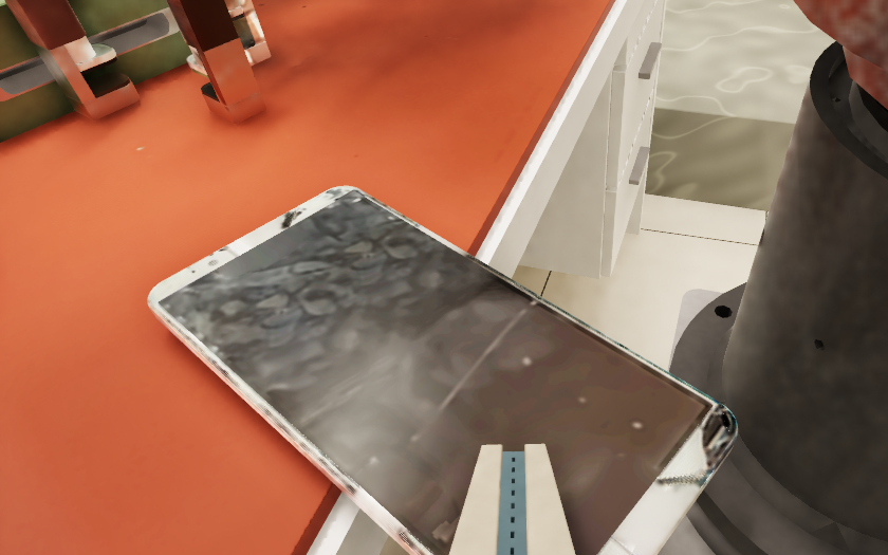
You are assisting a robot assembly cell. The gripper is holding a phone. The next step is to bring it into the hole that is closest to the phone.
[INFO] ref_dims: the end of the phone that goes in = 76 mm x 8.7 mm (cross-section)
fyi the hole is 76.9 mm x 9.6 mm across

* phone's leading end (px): [255, 239]
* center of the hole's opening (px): [90, 51]
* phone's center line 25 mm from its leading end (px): [301, 273]
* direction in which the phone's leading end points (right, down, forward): [-0.77, -0.49, 0.42]
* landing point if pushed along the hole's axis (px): [32, 106]

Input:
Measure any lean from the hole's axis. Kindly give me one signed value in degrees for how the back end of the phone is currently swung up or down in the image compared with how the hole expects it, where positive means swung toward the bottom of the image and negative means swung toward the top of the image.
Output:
+4°

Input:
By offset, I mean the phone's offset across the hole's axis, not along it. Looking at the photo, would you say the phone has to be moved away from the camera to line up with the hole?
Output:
Yes

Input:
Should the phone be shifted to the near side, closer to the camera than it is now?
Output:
No

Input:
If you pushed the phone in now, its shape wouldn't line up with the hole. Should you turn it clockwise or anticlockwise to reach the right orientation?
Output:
Turn it anticlockwise.

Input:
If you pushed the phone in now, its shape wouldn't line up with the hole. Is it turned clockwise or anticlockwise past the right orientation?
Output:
It's turned clockwise past it.

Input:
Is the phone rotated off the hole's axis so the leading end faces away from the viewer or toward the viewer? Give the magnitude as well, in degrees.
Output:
0°

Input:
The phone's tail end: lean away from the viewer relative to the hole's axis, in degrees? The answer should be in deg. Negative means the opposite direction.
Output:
0
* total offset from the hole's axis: 34.4 mm
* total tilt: 4°
